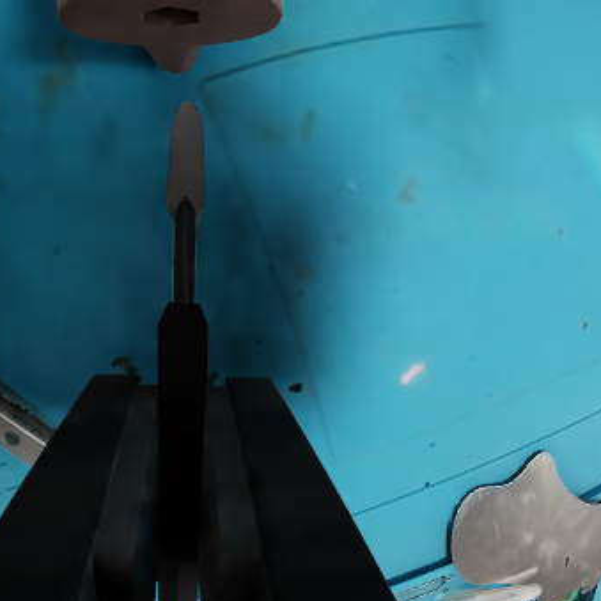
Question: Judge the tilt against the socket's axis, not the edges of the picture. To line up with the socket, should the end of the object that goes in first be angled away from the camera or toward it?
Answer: toward
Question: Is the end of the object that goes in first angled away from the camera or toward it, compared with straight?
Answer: away
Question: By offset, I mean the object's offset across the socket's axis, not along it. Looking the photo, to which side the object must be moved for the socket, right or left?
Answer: Left
